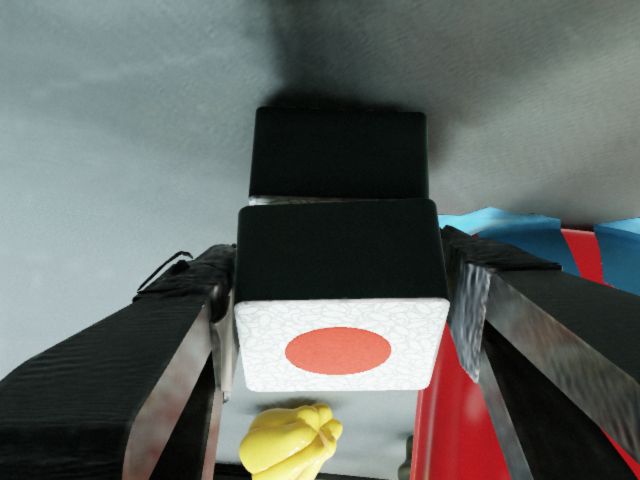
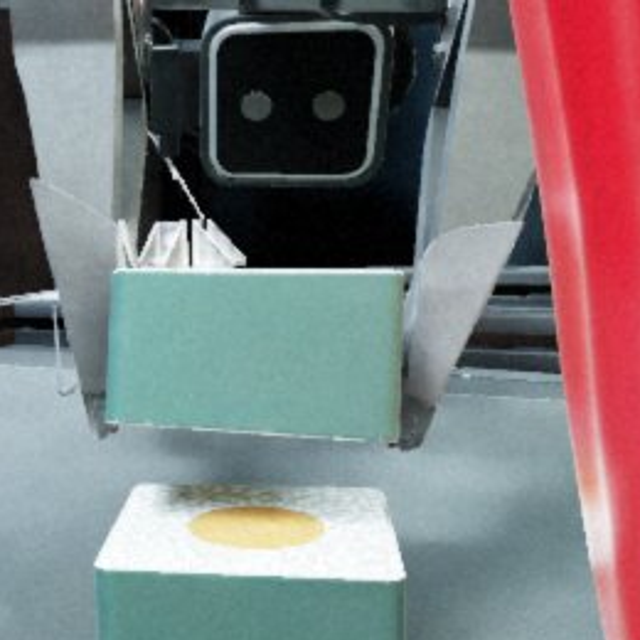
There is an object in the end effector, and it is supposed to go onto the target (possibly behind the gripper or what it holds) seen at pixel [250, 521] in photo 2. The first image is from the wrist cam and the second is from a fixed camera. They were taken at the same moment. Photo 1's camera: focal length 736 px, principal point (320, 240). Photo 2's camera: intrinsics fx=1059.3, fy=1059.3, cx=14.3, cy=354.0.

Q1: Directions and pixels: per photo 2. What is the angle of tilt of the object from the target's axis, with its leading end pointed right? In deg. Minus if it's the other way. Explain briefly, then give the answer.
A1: Leading end at (248, 429)
20 mm back along its center line: (256, 291)
If it were straight, that would be at (245, 291)
The difference has a component of 11.5 px right
At about 7.13 px/mm, that's 11.5 / 7.13 = 1.6 mm
Its rear end leans asin(1.6 / 20) = 5° that way, so its leading end points left
=> -5
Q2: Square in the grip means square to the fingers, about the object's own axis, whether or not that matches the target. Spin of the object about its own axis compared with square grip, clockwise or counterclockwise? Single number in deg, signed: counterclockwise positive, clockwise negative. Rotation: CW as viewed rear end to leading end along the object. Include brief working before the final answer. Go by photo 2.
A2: Across its leading end, its midline runs from (120, 420) to (384, 438)
Square in the fingers, that would run from (121, 420) to (384, 438)
So it's rolled about 0°
=> 0
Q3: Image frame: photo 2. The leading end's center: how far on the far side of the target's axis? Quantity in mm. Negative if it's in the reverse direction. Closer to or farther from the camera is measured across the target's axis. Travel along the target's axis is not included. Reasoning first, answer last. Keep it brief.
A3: Photo 2: leading end at (248, 429), target at (250, 521)
Photo 1: leading end at (334, 256), target at (336, 237)
Let g be the gap along the axis, d the offset away from photo 2's camera, and s the offset to the right in photo 2
s ≈ 0.2 mm
In photo 2 it looks 13.2 mm out along the axis: 0.95 g + 0.3 d = 13.2
In photo 1 it looks 3.9 mm out along the axis: 0.91 g - 0.41 d - 0.01 s = 3.9
Solving: g = 9.9 mm, d = 12.5 mm
=> 12.5
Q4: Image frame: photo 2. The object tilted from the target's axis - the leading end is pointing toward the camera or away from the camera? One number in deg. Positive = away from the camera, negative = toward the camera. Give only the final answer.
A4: -11
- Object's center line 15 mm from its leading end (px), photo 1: (338, 322)
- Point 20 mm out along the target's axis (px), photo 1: (333, 323)
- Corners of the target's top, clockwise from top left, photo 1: (246, 195), (431, 202), (408, 271), (258, 265)
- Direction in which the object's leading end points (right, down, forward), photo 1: [-0.04, -0.82, 0.57]
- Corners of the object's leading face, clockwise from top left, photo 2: (102, 423), (137, 417), (373, 433), (400, 445)
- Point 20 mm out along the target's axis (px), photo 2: (246, 375)
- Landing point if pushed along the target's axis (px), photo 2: (250, 495)
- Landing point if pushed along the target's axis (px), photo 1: (335, 212)
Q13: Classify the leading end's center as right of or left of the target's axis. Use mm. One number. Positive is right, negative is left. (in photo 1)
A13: -0.2
